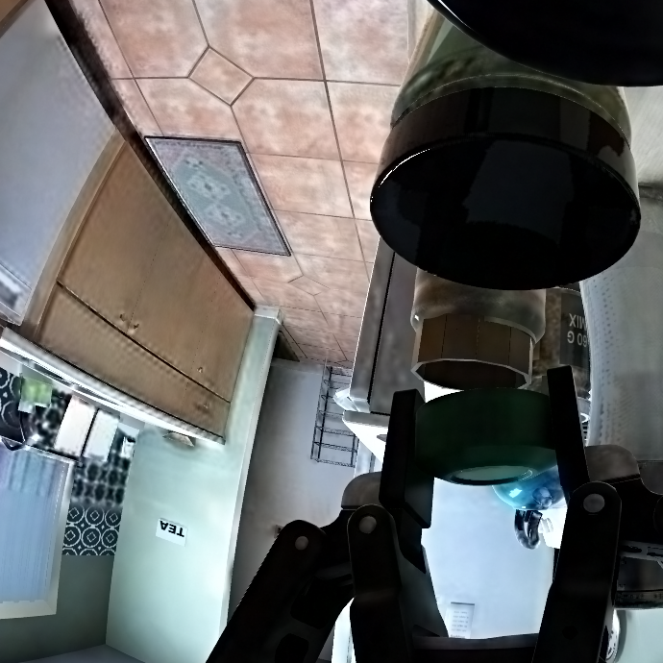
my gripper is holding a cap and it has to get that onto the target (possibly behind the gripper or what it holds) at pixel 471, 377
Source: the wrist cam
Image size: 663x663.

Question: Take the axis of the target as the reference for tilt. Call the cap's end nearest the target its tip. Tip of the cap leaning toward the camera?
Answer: No
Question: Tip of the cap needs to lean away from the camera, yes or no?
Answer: No
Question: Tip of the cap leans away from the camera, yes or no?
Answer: Yes
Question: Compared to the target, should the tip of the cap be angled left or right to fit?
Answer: Right.
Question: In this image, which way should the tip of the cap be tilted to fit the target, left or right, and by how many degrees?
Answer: Right, 7.7 degrees
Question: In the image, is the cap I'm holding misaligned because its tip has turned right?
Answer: No
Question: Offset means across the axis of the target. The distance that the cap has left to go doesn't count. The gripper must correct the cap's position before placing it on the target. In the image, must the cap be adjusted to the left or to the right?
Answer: To the left
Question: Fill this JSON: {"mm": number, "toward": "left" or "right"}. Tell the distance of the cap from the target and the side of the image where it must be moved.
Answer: {"mm": 5.6, "toward": "left"}
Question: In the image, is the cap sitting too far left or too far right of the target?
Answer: Right
